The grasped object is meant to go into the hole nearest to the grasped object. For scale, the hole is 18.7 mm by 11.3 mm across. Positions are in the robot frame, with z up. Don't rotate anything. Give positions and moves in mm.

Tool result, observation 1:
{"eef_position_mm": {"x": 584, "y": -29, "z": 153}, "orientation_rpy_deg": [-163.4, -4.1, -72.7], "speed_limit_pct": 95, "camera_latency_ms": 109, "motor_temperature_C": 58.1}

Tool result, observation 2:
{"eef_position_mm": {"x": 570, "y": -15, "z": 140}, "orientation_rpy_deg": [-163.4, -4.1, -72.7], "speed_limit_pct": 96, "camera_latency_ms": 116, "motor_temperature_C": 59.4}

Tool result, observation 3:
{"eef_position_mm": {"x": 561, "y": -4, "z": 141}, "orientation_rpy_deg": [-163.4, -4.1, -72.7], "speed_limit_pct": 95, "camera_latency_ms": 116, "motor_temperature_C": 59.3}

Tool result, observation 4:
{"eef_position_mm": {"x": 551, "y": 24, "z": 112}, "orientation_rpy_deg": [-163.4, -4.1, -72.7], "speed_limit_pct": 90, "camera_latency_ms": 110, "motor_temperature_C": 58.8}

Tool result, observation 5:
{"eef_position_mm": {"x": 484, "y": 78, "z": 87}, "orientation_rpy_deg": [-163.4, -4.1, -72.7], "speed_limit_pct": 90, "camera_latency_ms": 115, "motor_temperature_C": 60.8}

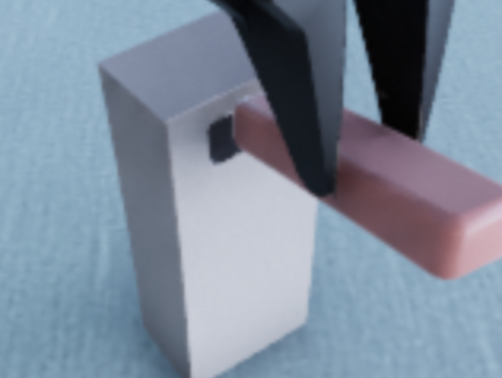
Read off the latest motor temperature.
60.8 C
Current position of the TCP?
{"x": 484, "y": 78, "z": 87}
